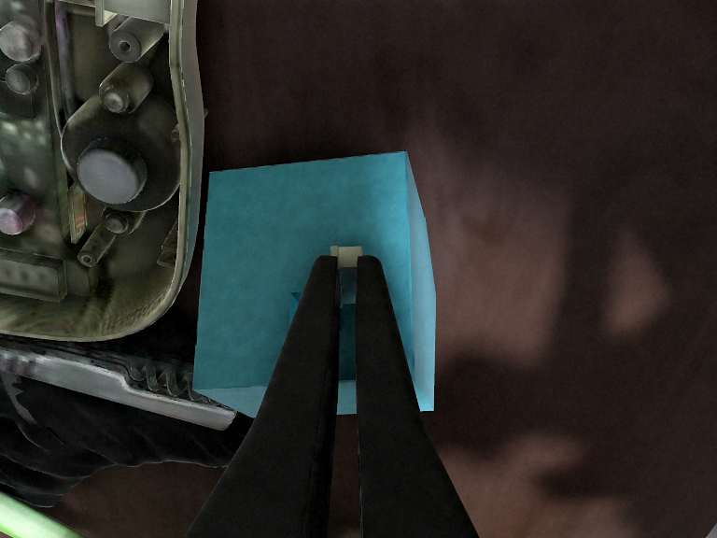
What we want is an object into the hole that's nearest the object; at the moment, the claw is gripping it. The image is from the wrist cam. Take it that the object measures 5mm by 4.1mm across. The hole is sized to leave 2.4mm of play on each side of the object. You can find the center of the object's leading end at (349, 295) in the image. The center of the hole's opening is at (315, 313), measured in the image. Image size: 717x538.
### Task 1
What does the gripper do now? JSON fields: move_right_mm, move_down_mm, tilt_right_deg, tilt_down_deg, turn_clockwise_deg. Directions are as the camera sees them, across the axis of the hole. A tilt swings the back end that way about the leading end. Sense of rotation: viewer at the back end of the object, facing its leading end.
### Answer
{"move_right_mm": -6.7, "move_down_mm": 2.2, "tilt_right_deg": -11, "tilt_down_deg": 1, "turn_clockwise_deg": 3}
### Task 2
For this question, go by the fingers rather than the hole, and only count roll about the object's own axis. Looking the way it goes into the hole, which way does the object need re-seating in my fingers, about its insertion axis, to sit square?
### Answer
Clockwise
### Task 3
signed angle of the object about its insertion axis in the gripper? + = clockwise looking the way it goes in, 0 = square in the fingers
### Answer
-4°
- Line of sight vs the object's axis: 20°
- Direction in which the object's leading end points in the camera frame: [0.00, 0.37, 0.93]
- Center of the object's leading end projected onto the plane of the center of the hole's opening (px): (351, 300)
